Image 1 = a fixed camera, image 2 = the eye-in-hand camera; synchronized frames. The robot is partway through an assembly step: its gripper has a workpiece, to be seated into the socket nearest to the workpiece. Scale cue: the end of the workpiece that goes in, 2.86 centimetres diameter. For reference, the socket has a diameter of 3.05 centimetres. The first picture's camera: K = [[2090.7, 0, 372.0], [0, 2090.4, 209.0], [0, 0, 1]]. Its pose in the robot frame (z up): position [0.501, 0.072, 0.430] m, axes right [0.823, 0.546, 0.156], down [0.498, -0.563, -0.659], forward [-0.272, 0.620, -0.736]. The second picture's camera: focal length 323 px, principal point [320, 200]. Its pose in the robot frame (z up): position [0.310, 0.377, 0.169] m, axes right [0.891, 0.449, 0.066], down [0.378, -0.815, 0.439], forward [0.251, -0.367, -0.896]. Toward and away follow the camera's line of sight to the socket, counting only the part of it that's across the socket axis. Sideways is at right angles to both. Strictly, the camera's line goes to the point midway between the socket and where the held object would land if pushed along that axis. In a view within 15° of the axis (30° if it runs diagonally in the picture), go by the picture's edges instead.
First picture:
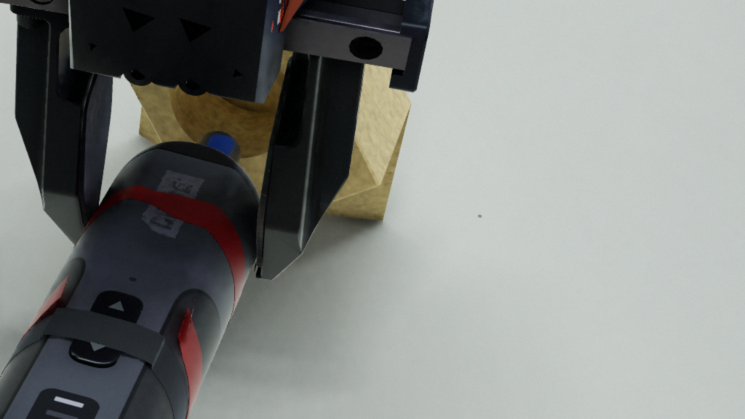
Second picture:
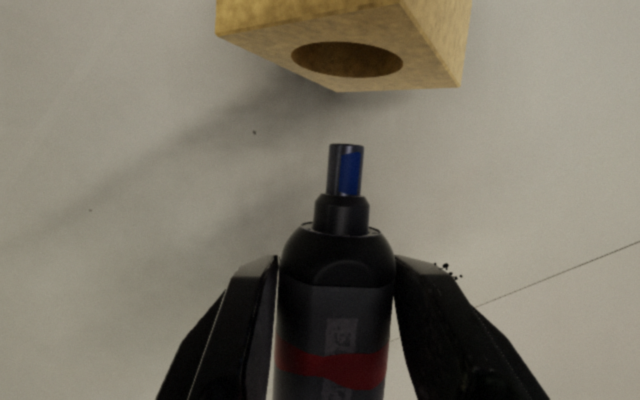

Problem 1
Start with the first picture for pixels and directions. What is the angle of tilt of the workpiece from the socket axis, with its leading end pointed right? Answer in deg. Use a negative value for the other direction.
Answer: -1
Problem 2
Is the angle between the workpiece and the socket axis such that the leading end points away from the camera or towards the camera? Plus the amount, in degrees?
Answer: 0 degrees
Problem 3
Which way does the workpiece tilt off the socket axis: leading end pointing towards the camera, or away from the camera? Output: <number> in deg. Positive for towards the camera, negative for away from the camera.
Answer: 0
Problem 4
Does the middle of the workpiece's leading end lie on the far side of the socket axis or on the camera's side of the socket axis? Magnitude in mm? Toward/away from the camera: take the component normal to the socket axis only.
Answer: Far side, 1 mm
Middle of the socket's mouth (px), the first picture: [231, 101]
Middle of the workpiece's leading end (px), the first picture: [219, 150]
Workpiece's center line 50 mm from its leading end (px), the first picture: [167, 252]
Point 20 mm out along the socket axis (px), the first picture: [212, 136]
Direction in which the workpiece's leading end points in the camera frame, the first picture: [0.15, -0.45, 0.88]
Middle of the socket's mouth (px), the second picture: [346, 62]
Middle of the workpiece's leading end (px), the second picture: [346, 144]
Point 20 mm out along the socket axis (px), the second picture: [339, 136]
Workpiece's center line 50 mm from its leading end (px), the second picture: [333, 309]
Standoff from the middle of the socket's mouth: 22 mm
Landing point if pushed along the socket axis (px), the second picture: [354, 65]
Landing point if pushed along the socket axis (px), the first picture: [240, 111]
